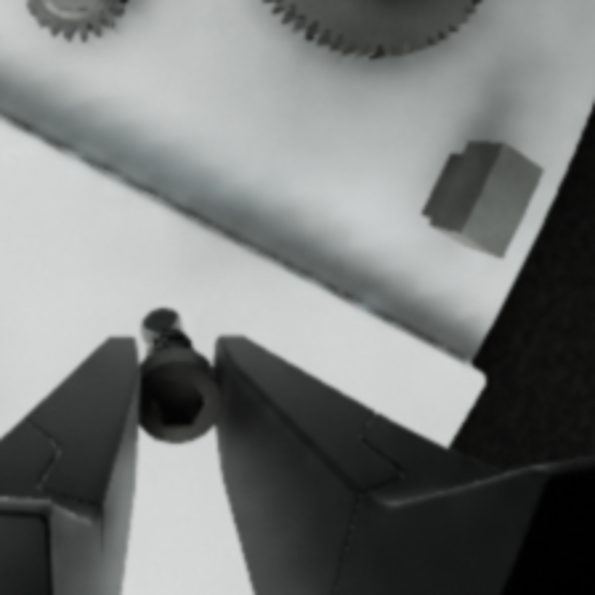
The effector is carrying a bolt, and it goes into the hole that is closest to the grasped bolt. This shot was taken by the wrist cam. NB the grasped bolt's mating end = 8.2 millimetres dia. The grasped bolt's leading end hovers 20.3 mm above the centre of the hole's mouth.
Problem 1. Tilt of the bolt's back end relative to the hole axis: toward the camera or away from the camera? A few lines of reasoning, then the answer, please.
If it were straight, the bolt would be seen about 18° from end-on
It's seen about 16° from end-on
Its back end leans 18 - 16 = 2° toward the camera, so its leading end points away from the camera
=> Toward
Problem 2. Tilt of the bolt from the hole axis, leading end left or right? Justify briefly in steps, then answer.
Leading end at (169, 349)
20 mm back along its center line: (175, 385)
If it were straight, that would be at (181, 388)
The difference has a component of 5.5 px left
At about 6.62 px/mm, that's 5.5 / 6.62 = 0.8 mm
Its back end leans asin(0.8 / 20) = 2° that way, so its leading end points right
=> Right
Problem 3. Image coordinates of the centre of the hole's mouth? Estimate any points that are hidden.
(163, 329)
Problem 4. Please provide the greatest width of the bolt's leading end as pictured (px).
46 px
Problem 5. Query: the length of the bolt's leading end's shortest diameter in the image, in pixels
44 px
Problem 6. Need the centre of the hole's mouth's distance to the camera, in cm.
15.1 cm
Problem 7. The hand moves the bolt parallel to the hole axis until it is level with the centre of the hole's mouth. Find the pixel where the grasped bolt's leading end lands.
(161, 321)
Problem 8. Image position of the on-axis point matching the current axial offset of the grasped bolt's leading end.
(172, 359)
